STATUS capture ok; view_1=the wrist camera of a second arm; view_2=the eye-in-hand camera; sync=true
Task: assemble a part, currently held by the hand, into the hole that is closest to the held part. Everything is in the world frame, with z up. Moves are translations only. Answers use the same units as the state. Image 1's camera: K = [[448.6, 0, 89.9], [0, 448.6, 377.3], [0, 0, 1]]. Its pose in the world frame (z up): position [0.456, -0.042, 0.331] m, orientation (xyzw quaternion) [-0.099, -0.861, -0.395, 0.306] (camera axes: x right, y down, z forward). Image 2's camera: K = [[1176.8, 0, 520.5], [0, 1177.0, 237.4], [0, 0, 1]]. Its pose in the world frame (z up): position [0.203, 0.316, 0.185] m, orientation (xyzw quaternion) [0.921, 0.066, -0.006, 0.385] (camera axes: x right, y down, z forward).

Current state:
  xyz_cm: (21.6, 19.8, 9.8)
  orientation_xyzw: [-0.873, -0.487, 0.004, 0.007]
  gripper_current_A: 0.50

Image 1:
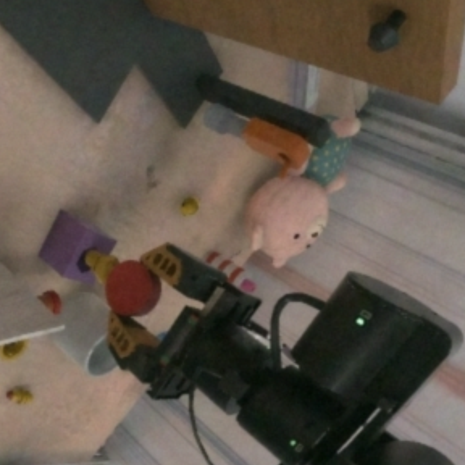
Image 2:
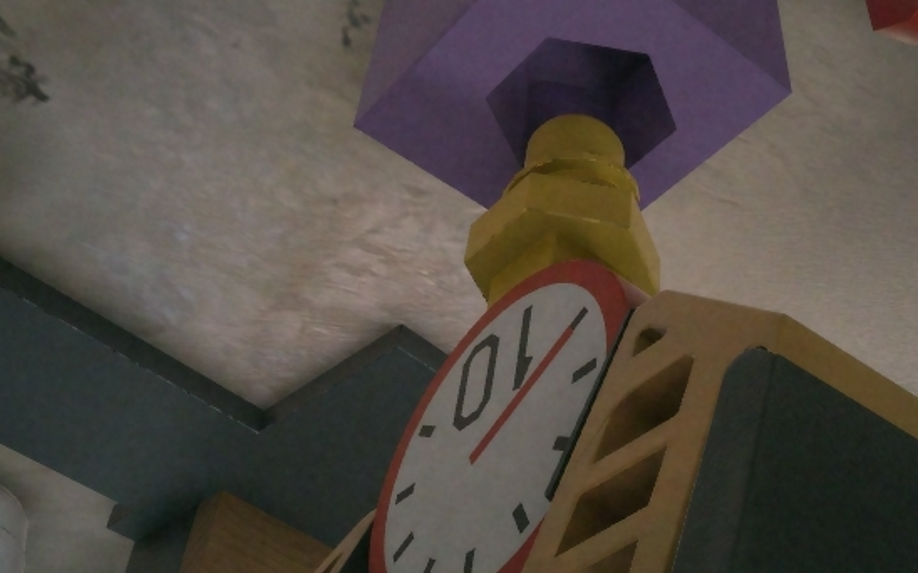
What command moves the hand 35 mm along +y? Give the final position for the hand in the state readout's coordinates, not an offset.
(21.6, 23.3, 9.8)
